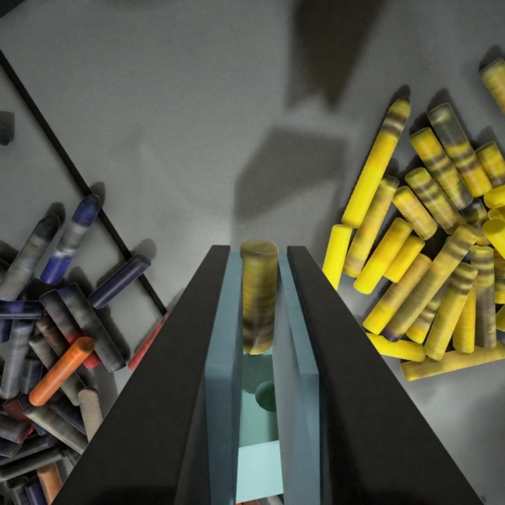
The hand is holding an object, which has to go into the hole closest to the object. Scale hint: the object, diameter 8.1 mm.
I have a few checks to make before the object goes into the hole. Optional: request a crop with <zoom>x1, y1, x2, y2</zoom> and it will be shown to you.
<zoom>100, 200, 380, 480</zoom>
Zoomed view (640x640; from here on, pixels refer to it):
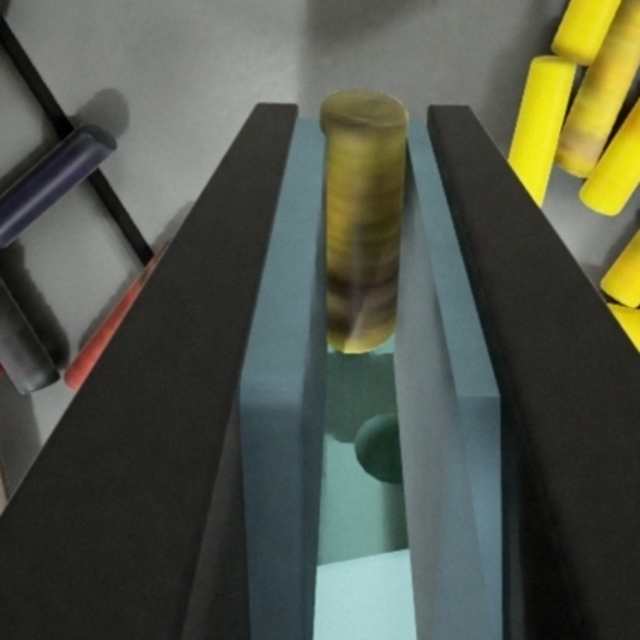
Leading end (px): [358, 335]
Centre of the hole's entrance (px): [394, 446]
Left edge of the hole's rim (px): [353, 443]
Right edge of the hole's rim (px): [434, 449]
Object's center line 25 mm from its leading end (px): [365, 124]
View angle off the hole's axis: 36 degrees
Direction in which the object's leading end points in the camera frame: [-0.02, 0.91, 0.42]
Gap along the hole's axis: 19.0 mm
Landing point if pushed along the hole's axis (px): [355, 448]
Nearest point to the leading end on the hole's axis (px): [402, 333]
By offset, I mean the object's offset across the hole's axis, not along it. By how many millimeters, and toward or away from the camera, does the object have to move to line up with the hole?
0.7 mm away from the camera.
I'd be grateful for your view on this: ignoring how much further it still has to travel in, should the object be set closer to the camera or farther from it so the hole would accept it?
farther
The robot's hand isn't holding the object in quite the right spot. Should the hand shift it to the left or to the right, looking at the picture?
It should shift it to the right.
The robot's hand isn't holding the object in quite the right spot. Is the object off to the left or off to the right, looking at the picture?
It's off to the left.
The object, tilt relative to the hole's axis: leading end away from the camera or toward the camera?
Toward
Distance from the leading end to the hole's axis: 4.7 mm
